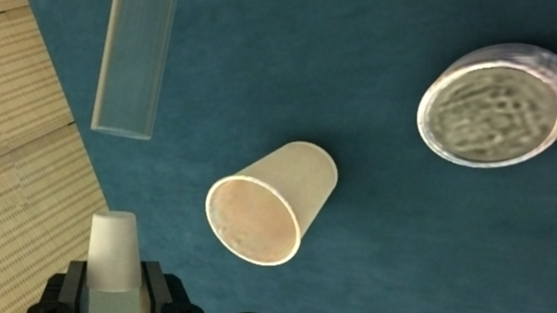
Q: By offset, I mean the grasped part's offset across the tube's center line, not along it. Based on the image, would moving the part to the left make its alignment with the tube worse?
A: No

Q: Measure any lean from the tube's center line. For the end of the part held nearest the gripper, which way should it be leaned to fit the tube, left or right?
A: left
